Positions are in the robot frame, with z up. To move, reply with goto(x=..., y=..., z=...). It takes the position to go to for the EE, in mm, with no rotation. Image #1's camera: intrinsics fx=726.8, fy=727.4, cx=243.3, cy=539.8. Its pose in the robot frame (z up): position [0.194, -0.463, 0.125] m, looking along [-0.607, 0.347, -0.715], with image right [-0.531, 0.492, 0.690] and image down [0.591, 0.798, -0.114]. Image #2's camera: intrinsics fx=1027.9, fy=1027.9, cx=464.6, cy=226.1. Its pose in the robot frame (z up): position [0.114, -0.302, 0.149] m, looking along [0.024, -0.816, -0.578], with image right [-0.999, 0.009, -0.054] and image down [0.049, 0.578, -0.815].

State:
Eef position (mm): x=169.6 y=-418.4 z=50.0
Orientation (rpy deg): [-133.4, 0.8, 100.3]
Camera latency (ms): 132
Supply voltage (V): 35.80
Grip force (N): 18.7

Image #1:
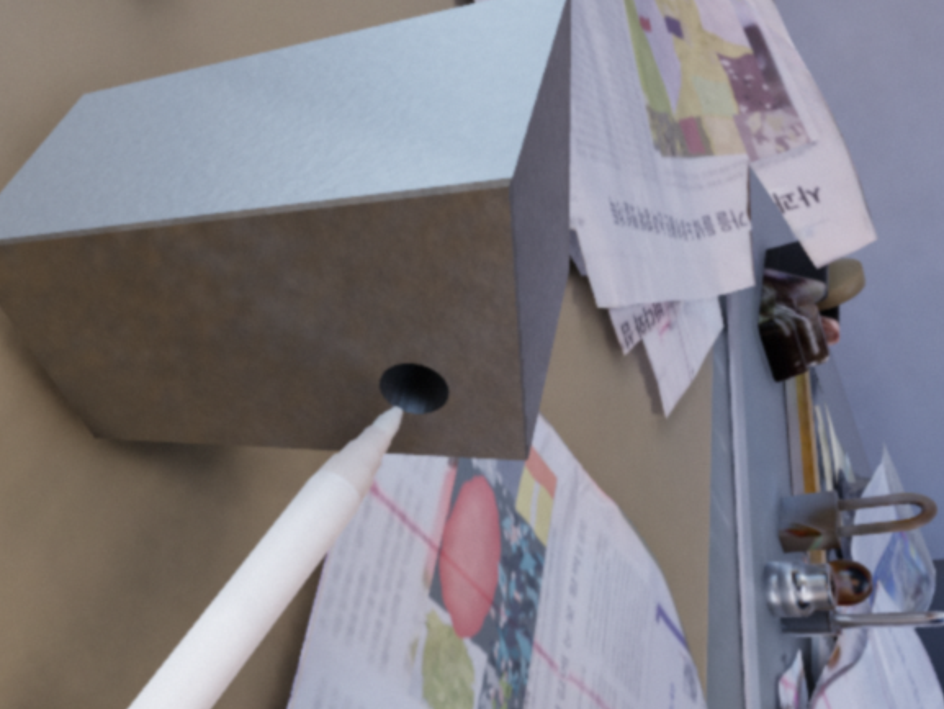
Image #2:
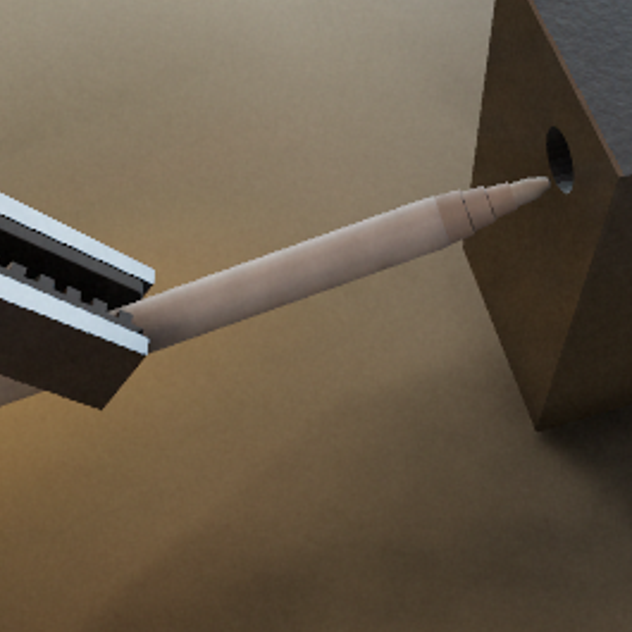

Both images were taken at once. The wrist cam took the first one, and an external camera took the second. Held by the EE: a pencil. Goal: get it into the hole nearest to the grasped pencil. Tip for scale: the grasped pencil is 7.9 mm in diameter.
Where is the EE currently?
x=169.6 y=-418.4 z=50.0
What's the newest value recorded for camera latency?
132 ms
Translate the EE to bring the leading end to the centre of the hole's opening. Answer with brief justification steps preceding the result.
Now at x=169.6 y=-418.4 z=50.0
Move by x=-1.5 y=-1.8 z=2.7
x: 169.6 - 1.5 = 168.1
y: -418.4 - 1.8 = -420.2
z: 50.0 + 2.7 = 52.7
Answer: goto(x=168.1, y=-420.2, z=52.7)
